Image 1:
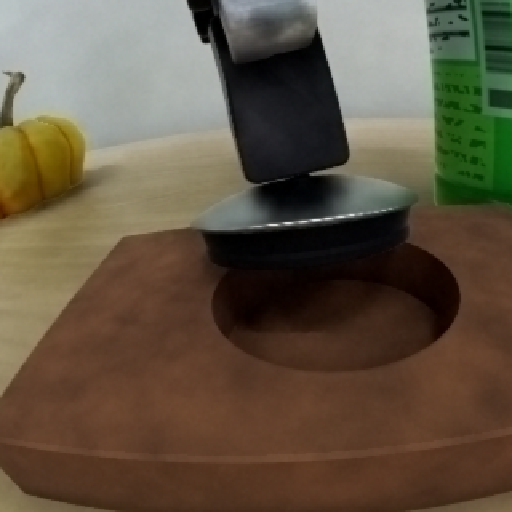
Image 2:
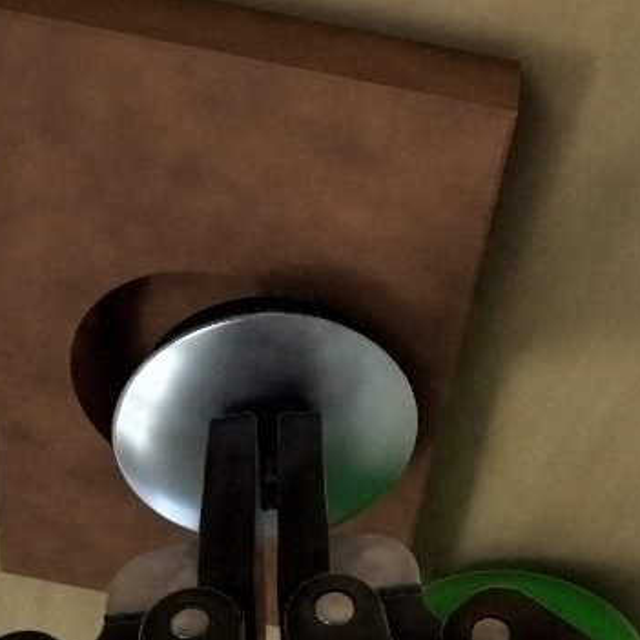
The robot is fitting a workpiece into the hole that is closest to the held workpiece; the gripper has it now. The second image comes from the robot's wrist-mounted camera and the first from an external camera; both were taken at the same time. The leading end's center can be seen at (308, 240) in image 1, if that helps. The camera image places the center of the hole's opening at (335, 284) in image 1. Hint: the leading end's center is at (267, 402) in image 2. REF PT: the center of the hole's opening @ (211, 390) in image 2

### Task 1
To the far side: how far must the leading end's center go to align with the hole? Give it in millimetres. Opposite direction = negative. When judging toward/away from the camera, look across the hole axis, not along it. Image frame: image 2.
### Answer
6.6

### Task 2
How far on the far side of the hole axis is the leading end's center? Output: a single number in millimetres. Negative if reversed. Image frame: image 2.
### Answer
-6.6

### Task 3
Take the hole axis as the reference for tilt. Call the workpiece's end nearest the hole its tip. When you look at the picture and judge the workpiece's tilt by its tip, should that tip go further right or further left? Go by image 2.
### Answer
The tip should go further right.

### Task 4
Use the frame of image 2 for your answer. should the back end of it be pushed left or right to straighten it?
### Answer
left
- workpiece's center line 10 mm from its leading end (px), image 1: (302, 197)
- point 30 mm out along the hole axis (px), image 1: (325, 140)
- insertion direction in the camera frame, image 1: [0.12, 0.85, 0.52]
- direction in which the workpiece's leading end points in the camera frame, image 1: [0.14, 0.94, 0.31]
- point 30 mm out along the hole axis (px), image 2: (162, 515)
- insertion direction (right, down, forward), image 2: [0.10, -0.52, 0.85]
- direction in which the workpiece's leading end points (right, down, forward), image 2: [-0.13, -0.52, 0.84]
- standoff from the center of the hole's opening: 5.4 mm
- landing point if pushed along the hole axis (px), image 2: (273, 382)
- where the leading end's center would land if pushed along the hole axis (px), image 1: (310, 261)
